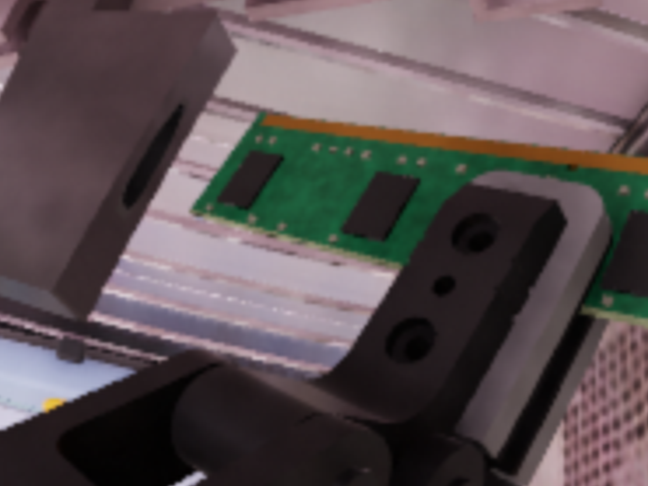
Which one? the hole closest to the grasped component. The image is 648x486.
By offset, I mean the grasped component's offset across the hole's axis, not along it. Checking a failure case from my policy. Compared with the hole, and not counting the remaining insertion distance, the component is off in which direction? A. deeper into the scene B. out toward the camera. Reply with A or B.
B
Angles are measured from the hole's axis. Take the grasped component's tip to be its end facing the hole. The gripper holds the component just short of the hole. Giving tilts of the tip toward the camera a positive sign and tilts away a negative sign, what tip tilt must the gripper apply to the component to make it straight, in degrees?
+15°
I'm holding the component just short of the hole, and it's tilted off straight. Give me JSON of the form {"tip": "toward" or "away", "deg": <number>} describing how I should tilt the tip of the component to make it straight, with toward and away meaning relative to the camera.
{"tip": "toward", "deg": 15}
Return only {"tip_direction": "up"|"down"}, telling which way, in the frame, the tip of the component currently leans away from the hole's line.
{"tip_direction": "up"}
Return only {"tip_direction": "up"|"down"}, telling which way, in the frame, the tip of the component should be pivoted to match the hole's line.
{"tip_direction": "down"}
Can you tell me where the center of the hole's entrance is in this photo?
(154, 154)
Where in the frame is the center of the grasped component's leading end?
(226, 162)
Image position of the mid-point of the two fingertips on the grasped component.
(537, 253)
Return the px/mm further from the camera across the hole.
3.0
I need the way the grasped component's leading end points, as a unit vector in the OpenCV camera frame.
[-0.79, -0.08, 0.61]
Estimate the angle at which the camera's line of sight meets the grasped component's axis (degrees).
40°
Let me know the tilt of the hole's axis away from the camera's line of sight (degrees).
50°
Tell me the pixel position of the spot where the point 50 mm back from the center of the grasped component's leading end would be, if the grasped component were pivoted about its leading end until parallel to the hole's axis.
(465, 190)
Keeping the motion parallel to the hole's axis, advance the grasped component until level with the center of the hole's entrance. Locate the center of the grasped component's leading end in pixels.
(148, 152)
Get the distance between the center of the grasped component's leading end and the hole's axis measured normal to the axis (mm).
2.3 mm
